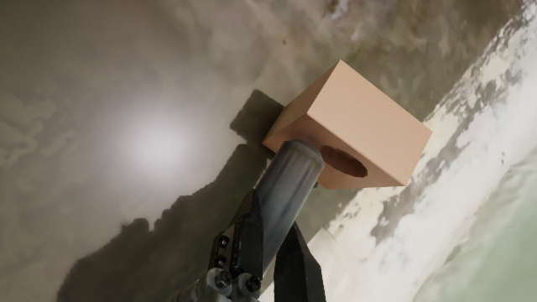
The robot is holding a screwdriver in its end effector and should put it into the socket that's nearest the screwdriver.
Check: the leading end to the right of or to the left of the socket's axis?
left

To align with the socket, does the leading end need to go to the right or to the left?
right

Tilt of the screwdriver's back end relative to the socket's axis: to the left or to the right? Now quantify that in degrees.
0.0°

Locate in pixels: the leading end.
(307, 148)

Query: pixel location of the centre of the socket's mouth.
(341, 161)

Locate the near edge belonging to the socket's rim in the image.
(348, 153)

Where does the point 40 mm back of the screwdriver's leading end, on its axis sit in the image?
(271, 207)

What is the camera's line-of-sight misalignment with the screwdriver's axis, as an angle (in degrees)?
70.7°

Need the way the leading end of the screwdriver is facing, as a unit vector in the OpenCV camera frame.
[0.52, -0.81, 0.26]

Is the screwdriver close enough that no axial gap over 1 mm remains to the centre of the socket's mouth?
no

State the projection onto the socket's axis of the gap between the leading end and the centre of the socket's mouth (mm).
2.6 mm

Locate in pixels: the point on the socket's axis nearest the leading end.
(338, 165)

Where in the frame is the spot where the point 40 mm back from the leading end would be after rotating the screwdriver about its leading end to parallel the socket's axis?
(271, 207)

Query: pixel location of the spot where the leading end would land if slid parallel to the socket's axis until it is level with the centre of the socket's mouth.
(309, 144)
